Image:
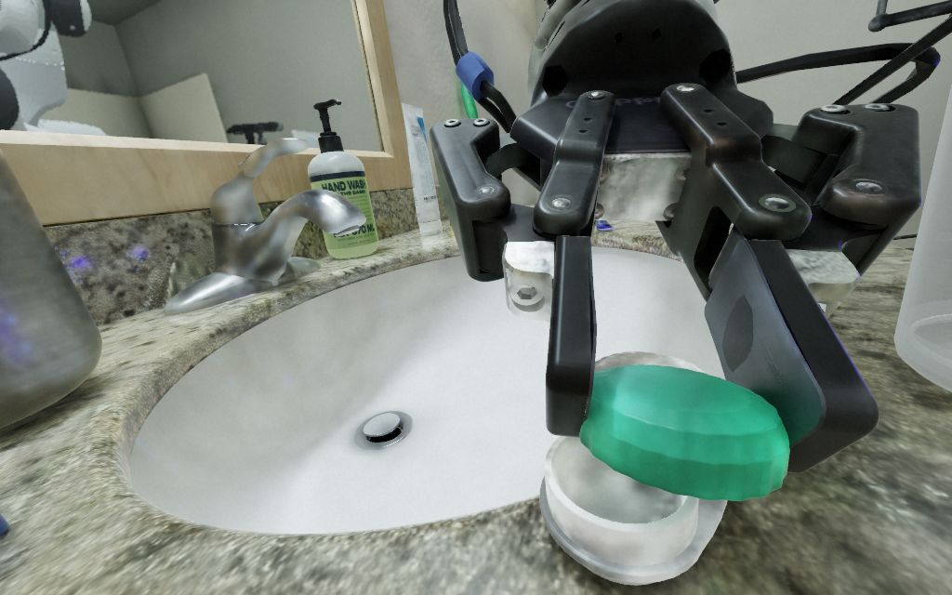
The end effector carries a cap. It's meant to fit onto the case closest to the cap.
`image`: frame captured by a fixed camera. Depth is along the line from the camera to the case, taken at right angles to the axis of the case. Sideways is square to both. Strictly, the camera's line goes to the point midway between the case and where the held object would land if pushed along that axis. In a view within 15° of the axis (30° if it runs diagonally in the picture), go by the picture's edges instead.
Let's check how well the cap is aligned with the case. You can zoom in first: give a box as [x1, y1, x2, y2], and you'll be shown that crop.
[430, 115, 910, 595]
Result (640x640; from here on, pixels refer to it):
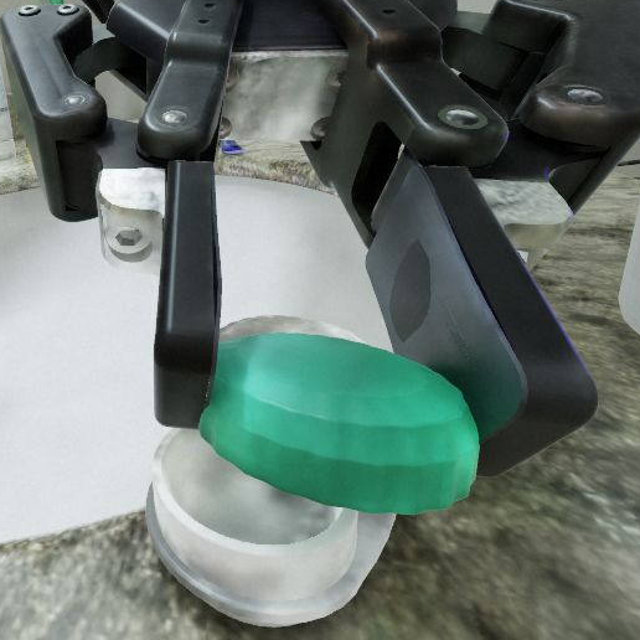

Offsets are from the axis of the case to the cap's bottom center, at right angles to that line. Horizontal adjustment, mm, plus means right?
-8.7 mm

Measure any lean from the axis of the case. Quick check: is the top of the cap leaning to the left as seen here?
No.

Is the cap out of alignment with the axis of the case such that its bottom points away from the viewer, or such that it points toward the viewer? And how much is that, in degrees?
11° toward

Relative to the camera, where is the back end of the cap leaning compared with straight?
Away from the camera
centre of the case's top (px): (247, 469)
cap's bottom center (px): (317, 433)
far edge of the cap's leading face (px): (310, 386)
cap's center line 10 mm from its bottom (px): (323, 361)
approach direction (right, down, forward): [0.13, 0.95, 0.29]
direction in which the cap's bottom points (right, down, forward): [0.00, 0.99, 0.14]
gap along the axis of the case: 6.9 mm
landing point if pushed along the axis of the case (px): (316, 475)
